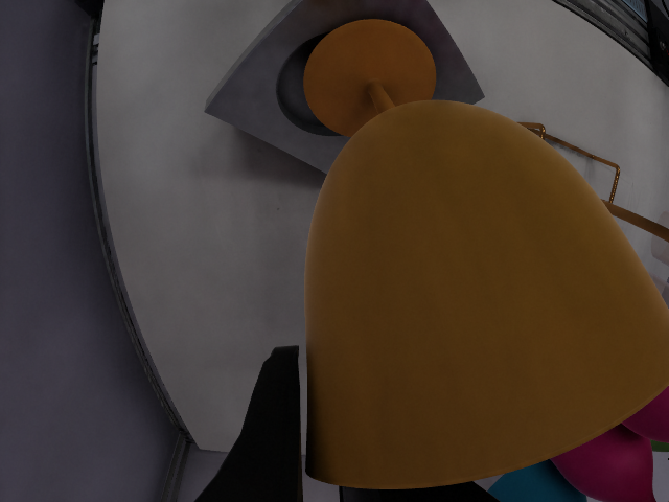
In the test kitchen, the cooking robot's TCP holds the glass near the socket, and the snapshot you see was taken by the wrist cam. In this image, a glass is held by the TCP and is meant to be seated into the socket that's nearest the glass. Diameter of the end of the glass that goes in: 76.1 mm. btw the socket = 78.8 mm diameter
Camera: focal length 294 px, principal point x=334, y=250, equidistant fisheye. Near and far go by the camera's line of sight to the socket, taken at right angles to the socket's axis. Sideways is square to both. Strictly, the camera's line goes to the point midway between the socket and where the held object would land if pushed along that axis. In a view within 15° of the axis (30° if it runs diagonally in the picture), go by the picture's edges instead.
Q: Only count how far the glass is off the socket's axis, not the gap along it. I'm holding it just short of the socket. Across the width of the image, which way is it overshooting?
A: To the right.
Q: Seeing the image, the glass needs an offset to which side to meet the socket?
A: The left
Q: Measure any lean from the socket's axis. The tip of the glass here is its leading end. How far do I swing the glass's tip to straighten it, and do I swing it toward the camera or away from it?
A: 11°, toward the camera
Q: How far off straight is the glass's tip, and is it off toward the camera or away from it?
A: 11°, away from the camera
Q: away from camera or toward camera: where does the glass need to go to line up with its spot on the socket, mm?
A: away from camera, 3 mm
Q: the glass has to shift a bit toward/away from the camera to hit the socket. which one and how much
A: away, 3 mm
